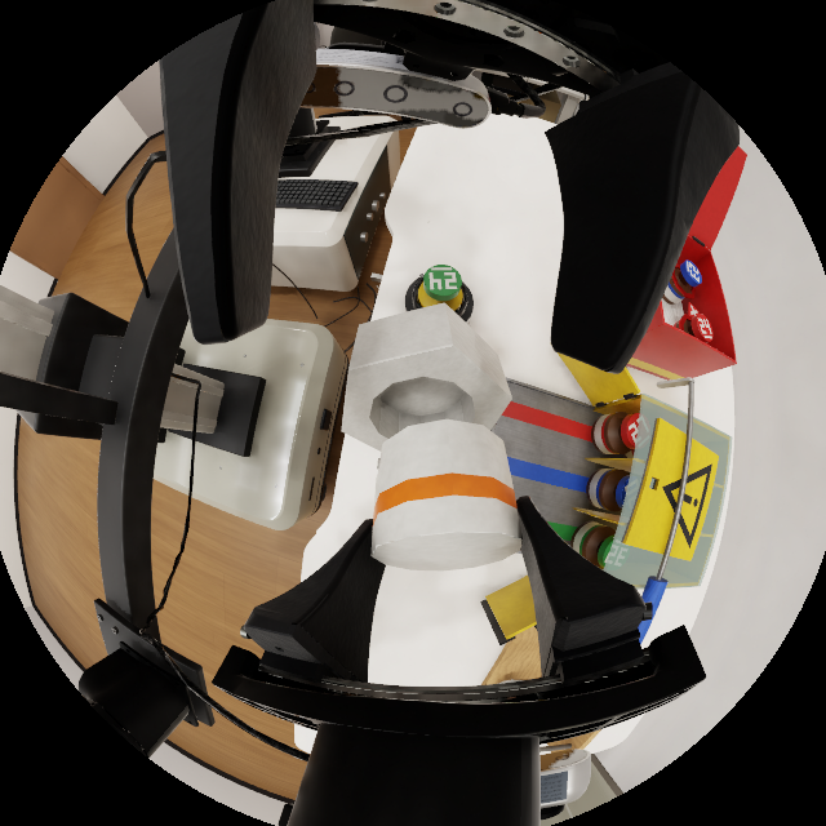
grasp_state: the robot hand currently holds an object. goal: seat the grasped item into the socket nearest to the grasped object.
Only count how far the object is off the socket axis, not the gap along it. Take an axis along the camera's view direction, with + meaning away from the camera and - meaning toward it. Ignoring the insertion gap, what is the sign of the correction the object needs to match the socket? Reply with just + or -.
+
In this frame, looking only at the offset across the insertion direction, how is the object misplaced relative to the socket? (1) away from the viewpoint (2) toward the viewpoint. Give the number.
2
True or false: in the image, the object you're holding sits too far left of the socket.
False
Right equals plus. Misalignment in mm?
9.1 mm
